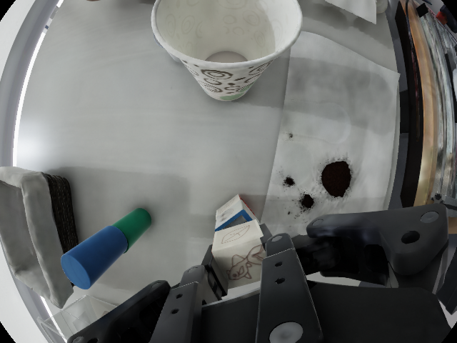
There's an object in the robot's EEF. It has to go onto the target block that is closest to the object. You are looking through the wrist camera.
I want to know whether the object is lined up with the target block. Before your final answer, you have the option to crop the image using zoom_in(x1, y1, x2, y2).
zoom_in(180, 180, 290, 290)
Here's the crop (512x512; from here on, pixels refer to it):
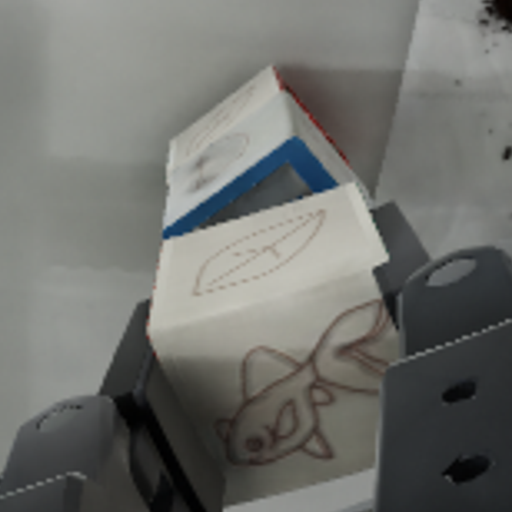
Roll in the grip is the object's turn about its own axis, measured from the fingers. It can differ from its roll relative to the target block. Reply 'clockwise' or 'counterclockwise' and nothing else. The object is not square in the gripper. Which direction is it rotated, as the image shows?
clockwise
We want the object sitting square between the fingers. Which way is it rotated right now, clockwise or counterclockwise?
Right now it's rotated clockwise, by 6°.
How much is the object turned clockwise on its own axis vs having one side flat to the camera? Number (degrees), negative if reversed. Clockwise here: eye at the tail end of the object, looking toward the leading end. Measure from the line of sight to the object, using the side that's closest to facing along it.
-10
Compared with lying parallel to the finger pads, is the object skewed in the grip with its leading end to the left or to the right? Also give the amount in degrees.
0 degrees
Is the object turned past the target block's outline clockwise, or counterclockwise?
clockwise
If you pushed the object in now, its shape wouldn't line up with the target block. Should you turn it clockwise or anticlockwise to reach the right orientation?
Turn it anticlockwise.
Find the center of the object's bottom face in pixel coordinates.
(287, 294)
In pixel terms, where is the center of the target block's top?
(278, 246)
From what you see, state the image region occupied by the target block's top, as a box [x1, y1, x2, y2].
[157, 132, 397, 348]
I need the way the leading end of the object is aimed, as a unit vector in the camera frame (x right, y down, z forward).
[0.00, -0.08, 1.00]
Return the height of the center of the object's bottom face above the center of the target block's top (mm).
17.9
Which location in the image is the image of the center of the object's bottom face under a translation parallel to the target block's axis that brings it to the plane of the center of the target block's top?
(279, 247)
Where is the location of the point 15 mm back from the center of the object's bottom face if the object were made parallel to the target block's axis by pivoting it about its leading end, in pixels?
(295, 343)
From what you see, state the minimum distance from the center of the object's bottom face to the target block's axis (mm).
0.2
